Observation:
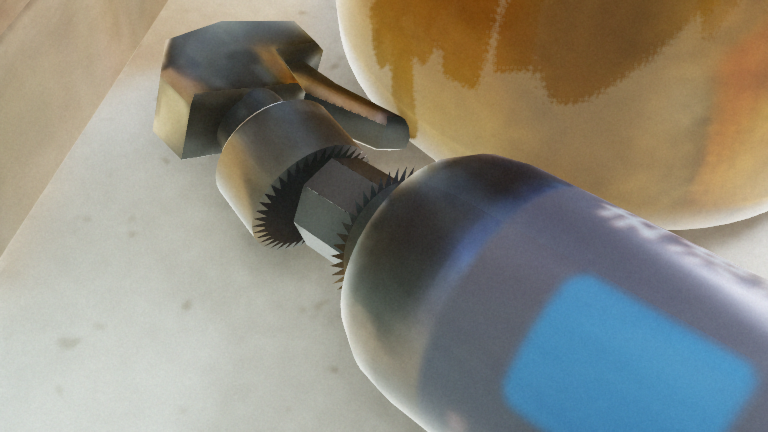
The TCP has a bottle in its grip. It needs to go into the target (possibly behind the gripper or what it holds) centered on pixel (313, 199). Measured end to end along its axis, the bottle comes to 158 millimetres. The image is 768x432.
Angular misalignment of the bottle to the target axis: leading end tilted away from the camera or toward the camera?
Away
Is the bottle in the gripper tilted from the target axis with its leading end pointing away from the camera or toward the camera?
Away
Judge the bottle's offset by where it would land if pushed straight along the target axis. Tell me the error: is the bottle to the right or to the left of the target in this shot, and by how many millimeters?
To the right, 2.8 millimeters
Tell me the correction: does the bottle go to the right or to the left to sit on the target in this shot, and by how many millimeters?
To the left, 2.8 millimeters
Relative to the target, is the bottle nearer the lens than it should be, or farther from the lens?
Nearer
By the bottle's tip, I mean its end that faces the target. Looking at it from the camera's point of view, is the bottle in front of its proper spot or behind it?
front
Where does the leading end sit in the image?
(332, 201)
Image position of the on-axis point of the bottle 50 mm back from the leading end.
(523, 322)
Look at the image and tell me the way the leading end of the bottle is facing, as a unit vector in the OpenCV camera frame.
[-0.69, -0.43, 0.58]
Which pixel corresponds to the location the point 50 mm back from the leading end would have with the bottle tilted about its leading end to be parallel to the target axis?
(486, 385)
